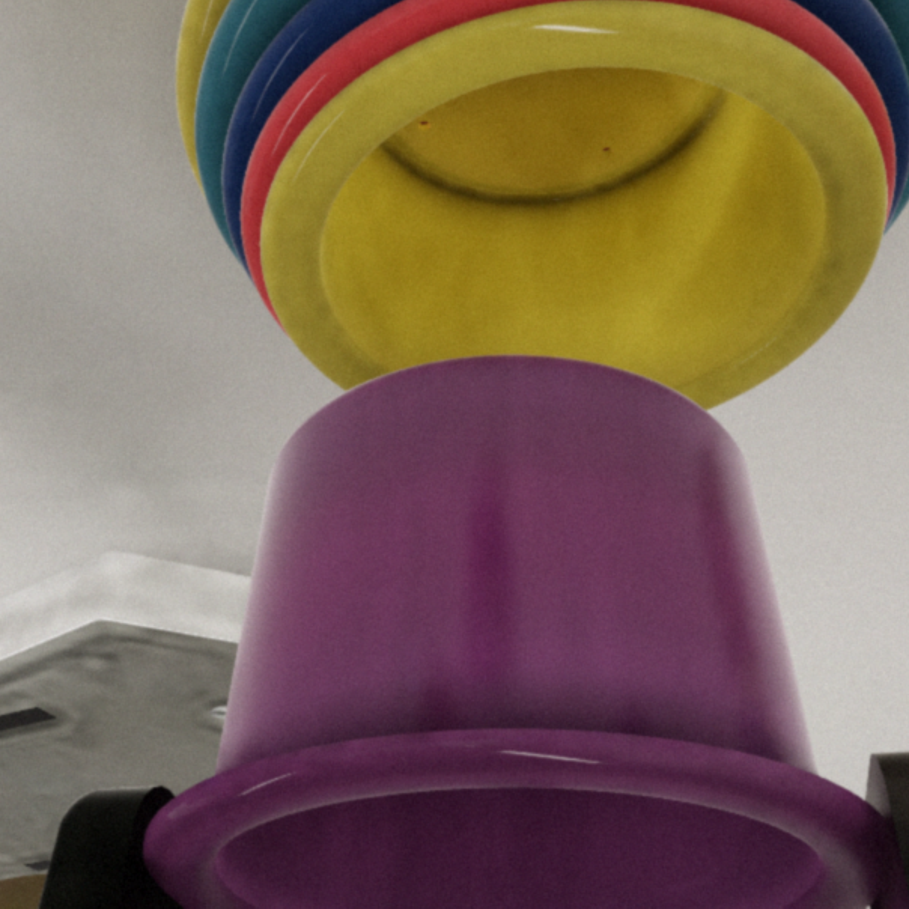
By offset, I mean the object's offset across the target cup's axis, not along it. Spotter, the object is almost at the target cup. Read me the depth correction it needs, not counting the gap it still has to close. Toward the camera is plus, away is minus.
+9.6 mm

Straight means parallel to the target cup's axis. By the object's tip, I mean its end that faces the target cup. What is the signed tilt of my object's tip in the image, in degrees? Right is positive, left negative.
3°

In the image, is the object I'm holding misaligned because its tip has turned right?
Yes

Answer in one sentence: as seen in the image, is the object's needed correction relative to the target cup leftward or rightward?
Its needed correction is rightward.
